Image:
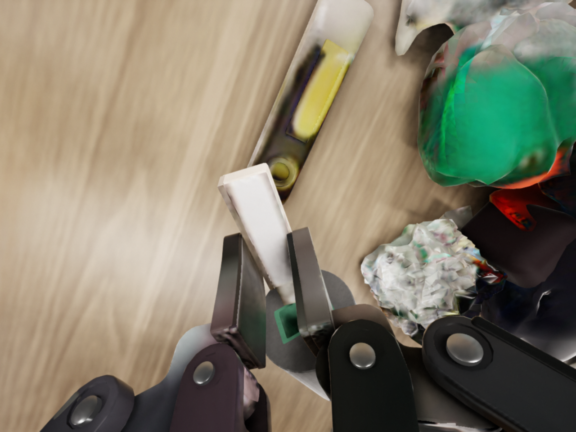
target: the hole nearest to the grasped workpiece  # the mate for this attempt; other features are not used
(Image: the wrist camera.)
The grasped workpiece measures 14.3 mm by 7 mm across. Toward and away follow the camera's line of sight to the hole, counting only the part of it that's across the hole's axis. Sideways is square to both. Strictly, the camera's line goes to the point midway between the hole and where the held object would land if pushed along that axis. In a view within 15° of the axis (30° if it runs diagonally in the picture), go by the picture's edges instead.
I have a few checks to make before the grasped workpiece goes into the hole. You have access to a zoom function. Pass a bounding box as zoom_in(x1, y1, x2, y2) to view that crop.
zoom_in(200, 200, 380, 380)
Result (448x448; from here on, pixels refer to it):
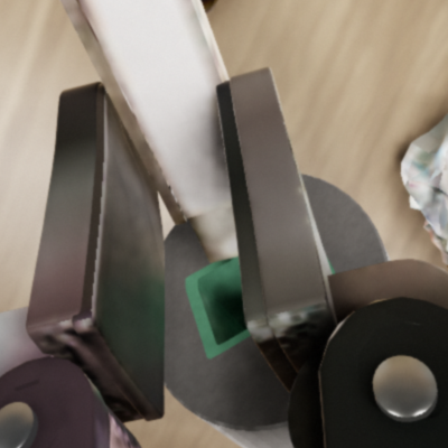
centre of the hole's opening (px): (258, 282)
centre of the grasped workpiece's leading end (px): (242, 244)
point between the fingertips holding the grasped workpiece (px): (188, 114)
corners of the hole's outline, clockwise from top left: (195, 280), (296, 224), (327, 286), (217, 346)
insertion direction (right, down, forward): [0.37, 0.65, 0.66]
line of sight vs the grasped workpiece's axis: 39°
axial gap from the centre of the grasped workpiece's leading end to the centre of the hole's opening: 1.2 mm
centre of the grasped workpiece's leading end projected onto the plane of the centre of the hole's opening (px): (245, 247)
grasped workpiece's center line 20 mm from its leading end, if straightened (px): (194, 181)
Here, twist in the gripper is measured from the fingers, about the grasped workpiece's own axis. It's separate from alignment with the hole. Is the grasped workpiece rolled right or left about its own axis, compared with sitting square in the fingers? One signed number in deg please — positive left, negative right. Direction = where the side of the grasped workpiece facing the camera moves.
0
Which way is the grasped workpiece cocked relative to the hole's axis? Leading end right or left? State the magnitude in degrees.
9° left
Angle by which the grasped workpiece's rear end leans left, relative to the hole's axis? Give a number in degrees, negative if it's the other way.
-9
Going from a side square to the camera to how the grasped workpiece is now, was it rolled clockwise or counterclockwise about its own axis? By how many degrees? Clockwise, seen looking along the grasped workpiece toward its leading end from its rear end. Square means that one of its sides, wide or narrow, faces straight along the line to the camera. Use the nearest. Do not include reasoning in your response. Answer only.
13° clockwise
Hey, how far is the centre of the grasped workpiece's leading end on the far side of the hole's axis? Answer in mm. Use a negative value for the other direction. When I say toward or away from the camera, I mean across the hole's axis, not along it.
6.3
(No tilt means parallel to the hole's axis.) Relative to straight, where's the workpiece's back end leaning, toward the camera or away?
It's leaning away from the camera.
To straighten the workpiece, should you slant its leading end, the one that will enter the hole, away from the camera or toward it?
away
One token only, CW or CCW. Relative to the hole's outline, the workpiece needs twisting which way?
CCW
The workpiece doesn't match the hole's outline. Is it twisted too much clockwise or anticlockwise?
clockwise
